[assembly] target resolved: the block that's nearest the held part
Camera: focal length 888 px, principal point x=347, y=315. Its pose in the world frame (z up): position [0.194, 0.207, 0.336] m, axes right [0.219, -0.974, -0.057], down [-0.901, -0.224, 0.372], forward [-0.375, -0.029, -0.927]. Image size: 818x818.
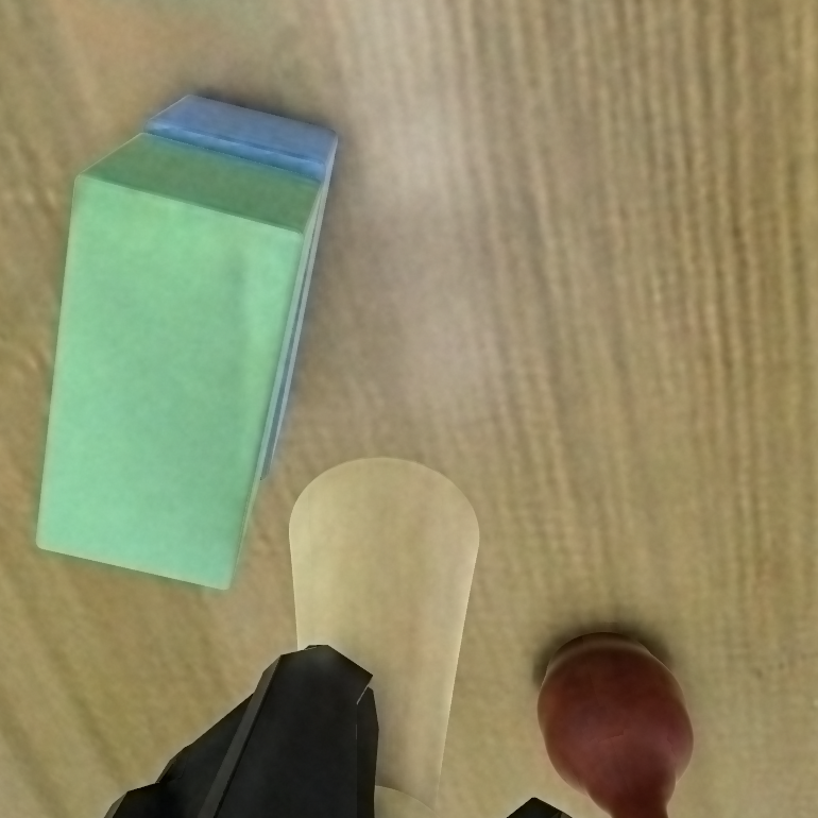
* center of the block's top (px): x=158, y=403
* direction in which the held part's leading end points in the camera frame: [0.07, -0.43, 0.90]

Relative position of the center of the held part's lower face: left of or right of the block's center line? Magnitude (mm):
34 mm right

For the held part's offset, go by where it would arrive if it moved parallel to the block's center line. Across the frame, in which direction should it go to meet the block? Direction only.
left
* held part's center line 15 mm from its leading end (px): x=379, y=613
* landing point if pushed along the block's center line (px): x=384, y=508

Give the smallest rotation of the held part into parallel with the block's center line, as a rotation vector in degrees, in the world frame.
[0, 4, 0]

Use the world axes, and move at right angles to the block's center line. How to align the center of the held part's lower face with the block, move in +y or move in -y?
+y

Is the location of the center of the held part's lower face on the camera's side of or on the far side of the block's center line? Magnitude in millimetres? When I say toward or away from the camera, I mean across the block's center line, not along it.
7 mm to the far side

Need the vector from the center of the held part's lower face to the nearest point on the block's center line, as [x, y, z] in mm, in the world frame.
[8.4, 33.3, 0.0]
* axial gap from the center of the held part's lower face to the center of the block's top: 5 mm

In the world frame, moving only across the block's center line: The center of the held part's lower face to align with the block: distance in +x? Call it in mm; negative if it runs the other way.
8

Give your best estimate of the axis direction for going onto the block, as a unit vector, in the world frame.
[0.00, 0.00, -1.00]

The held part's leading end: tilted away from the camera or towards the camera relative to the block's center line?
towards

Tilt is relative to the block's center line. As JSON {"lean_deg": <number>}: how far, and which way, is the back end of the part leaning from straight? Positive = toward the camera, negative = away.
{"lean_deg": -4}
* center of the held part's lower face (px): x=383, y=531
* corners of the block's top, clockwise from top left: x=72, y=172, x=309, y=227, x=230, y=594, x=31, y=551
